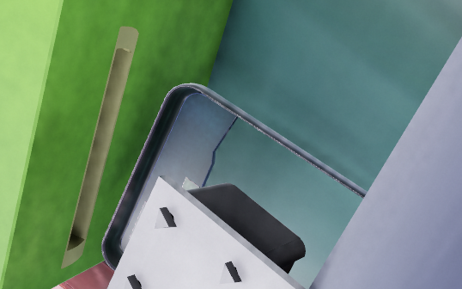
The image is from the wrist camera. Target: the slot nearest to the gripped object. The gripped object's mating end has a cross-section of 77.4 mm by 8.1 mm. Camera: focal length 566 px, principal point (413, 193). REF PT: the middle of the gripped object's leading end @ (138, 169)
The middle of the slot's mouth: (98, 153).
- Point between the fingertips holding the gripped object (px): (399, 213)
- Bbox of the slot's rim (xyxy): [66, 48, 133, 251]
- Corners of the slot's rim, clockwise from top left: (116, 48), (133, 48), (83, 243), (66, 251)
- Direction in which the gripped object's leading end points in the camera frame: [-0.84, -0.54, 0.02]
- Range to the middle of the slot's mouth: 23.0 cm
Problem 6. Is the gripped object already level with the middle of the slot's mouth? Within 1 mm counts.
No
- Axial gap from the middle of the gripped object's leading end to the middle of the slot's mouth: 17.2 mm
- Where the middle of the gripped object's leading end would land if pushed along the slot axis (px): (94, 148)
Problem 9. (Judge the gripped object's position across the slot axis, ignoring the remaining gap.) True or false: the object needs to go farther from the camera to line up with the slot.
True
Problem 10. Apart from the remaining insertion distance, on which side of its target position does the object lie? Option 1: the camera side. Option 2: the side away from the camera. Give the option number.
1
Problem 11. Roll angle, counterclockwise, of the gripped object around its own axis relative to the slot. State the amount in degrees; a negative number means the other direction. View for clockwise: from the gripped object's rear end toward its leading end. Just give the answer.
1.2
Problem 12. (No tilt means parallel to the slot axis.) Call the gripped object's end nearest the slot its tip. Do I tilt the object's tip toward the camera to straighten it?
No.
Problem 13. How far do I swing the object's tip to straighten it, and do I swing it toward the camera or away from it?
2.2°, away from the camera
